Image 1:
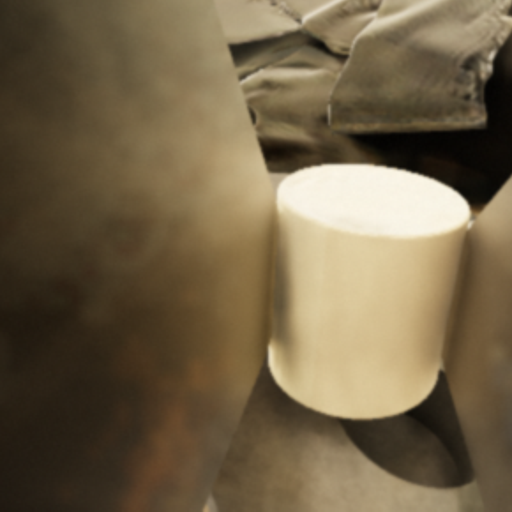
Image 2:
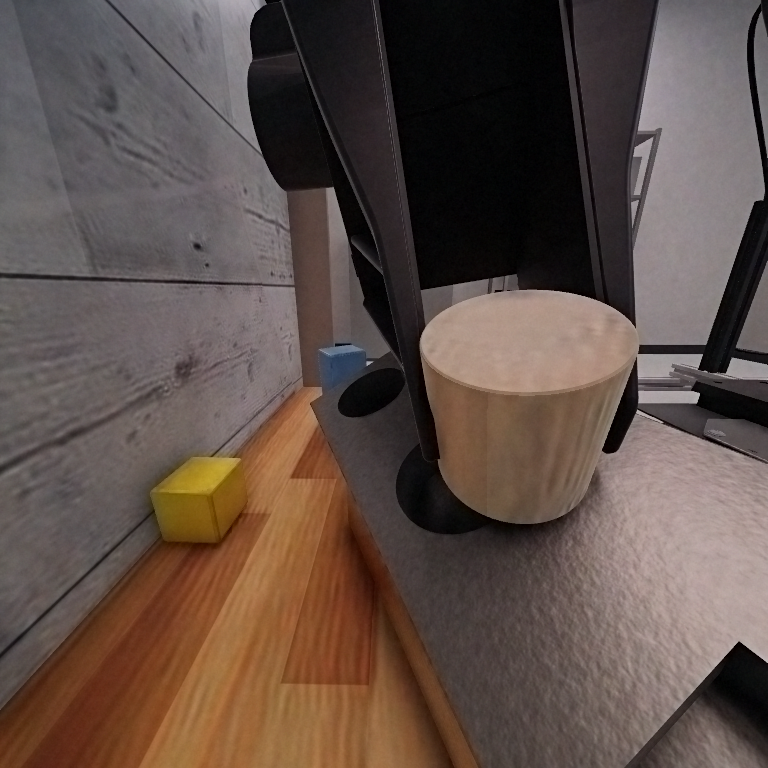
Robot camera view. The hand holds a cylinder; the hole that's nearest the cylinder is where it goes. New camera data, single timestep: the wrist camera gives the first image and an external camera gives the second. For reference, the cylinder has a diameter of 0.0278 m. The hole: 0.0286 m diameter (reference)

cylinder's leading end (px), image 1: (353, 360)
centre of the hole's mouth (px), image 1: (415, 413)
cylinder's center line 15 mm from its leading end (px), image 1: (364, 281)
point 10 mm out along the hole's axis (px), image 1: (437, 369)
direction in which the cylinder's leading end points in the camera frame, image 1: [-0.12, 0.91, 0.40]
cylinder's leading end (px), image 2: (507, 457)
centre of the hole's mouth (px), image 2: (452, 473)
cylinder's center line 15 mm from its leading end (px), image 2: (510, 403)
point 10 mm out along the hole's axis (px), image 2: (438, 444)
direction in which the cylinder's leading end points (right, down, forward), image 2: [0.21, 0.77, 0.60]
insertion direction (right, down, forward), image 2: [0.41, 0.76, 0.50]
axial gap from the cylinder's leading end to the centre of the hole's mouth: 5.1 mm
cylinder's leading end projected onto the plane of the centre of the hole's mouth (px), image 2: (512, 472)
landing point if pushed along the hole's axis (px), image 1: (344, 383)
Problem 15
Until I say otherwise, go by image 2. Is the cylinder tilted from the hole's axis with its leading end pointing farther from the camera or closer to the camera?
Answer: farther
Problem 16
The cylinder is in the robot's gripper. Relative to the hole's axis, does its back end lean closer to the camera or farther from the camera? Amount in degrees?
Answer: 5 deg closer
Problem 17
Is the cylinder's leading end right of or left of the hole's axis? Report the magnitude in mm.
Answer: 12.1 mm right
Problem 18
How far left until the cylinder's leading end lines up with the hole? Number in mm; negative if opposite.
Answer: +12.1
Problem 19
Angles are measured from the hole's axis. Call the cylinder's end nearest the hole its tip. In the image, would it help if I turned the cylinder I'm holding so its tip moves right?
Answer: Yes
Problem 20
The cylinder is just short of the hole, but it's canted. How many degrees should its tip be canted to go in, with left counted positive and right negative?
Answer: -12°
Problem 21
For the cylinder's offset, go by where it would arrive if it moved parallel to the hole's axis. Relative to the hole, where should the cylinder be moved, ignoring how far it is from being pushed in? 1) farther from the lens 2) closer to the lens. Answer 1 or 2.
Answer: 1
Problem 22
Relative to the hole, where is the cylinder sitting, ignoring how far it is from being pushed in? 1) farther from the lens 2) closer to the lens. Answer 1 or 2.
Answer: 2
